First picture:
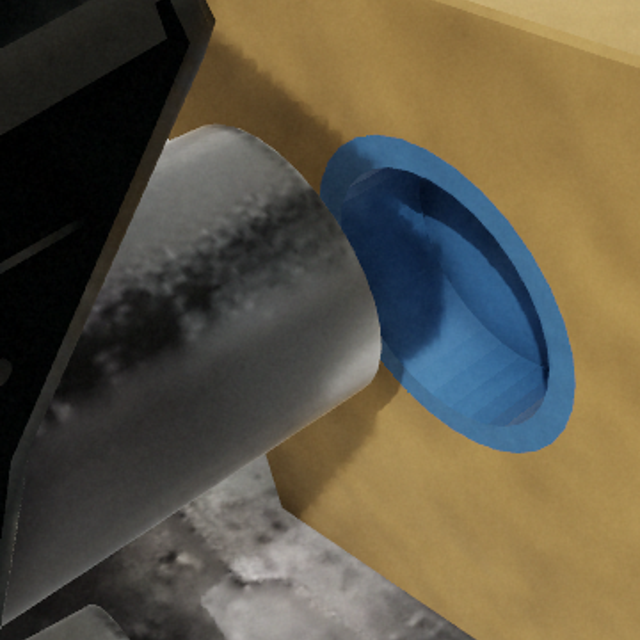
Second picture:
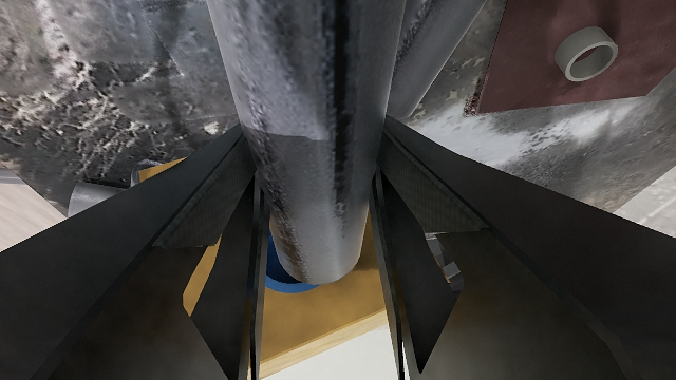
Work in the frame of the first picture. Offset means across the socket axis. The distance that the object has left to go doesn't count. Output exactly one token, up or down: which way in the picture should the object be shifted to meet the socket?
down
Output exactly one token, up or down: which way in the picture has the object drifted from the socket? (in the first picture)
up
